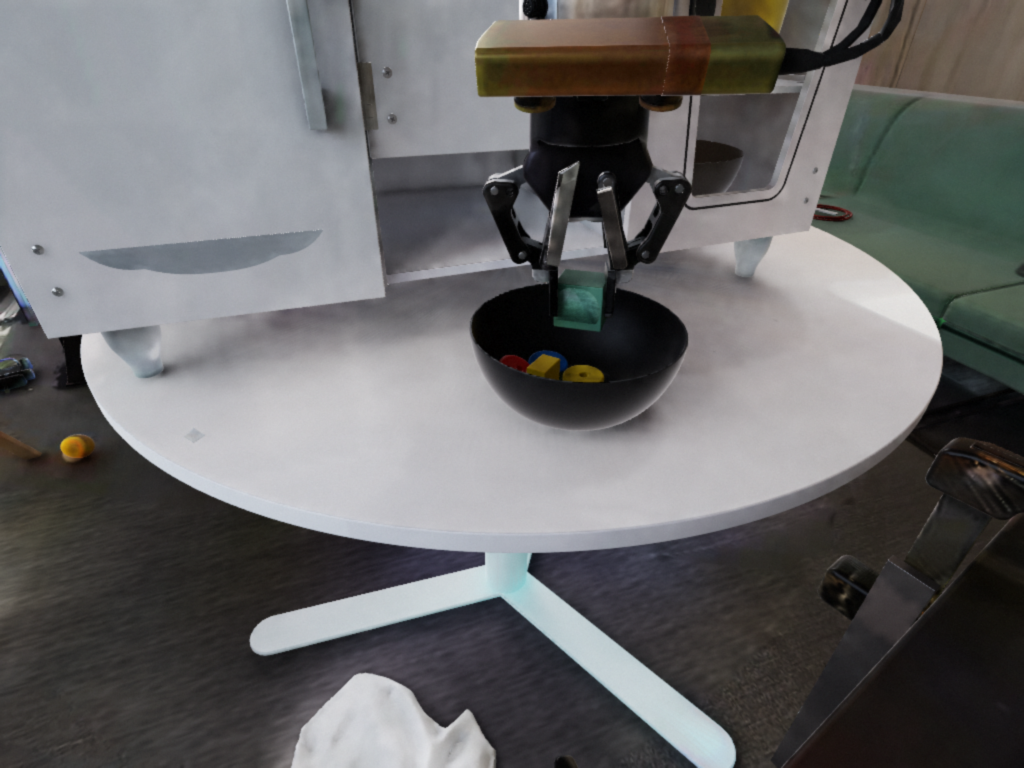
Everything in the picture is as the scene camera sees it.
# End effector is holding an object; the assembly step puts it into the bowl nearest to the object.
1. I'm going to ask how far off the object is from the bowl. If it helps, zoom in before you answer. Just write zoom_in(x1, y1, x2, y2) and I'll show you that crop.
zoom_in(340, 50, 790, 500)
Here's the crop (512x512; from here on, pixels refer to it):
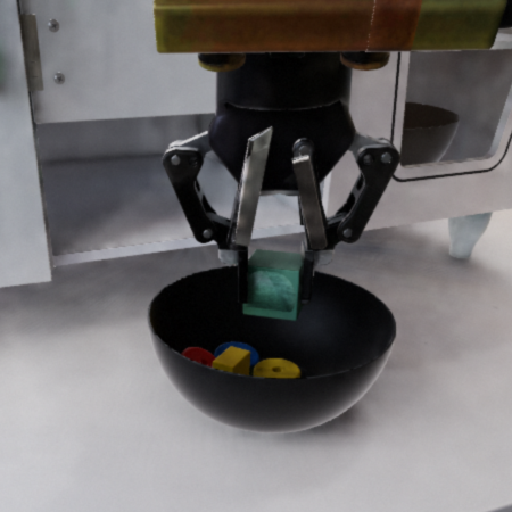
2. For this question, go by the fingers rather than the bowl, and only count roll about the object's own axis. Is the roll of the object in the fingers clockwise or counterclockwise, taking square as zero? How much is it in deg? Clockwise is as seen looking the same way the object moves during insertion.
Clockwise, 14 deg
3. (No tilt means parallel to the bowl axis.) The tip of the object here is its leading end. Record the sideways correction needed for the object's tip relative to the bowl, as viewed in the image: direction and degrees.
Left, 2°
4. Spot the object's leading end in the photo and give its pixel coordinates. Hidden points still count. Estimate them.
(274, 308)
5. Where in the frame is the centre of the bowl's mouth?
(270, 312)
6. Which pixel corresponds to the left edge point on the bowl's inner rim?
(152, 304)
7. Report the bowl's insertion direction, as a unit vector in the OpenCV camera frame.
[-0.01, 0.84, 0.55]
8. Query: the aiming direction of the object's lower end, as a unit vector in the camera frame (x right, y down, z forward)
[0.03, 0.84, 0.54]
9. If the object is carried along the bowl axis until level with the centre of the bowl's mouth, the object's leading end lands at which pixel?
(274, 313)
